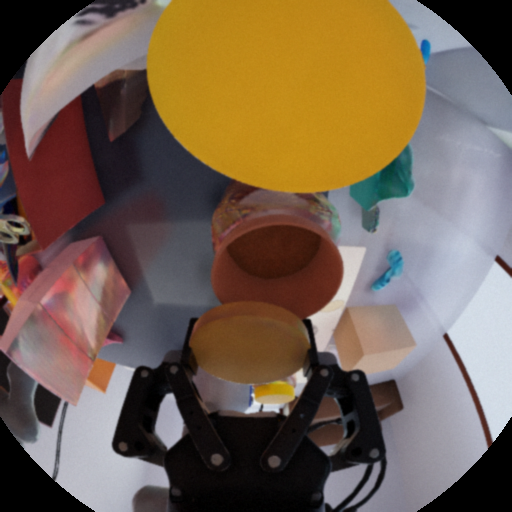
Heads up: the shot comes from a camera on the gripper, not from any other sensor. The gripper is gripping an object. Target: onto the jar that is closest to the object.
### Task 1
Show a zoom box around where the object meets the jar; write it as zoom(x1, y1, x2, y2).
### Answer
zoom(150, 150, 390, 390)
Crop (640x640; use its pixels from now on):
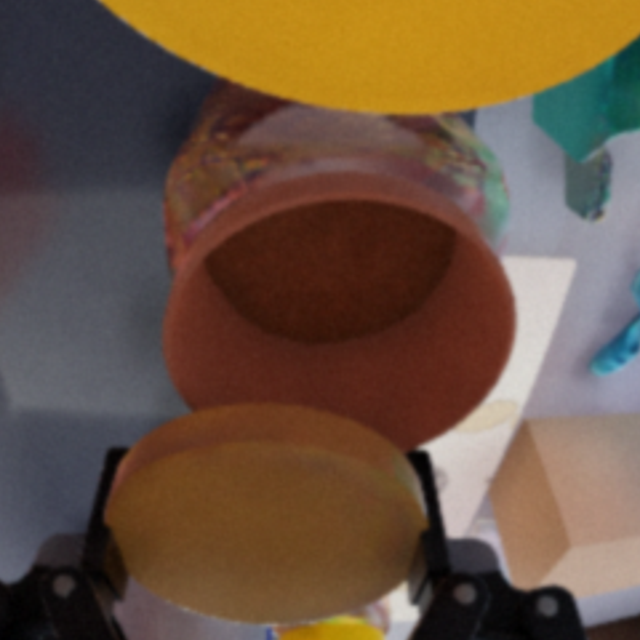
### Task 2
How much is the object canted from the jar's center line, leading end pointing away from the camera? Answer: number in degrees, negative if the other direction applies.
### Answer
+7
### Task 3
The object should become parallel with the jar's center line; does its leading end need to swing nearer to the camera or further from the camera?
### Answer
Nearer
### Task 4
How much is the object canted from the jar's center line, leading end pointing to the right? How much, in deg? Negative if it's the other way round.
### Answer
0
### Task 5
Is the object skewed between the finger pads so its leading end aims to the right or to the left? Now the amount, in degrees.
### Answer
0°
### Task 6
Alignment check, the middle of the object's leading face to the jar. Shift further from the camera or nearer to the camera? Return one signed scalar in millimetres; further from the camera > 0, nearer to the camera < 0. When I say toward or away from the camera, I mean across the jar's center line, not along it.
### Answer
-47.4
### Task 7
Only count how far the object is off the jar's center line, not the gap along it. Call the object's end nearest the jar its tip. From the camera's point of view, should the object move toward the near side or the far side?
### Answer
Toward the near side.
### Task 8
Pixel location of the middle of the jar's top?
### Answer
(342, 357)
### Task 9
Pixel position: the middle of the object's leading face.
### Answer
(266, 519)
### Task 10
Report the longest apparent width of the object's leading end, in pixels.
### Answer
308
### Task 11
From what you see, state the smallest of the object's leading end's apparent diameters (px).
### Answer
191
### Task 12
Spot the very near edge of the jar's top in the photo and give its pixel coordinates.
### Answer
(348, 190)
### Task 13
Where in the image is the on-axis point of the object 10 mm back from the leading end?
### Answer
(265, 551)
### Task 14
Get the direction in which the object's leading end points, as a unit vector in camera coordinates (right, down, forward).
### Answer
[0.01, -0.47, 0.88]
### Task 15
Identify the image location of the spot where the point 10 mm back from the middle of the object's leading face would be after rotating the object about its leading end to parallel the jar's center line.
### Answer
(265, 553)
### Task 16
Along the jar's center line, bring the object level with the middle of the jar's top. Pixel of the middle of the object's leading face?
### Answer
(267, 490)
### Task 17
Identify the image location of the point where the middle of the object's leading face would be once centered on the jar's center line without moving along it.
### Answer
(346, 389)
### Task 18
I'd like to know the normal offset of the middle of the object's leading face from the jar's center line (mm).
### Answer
50.6
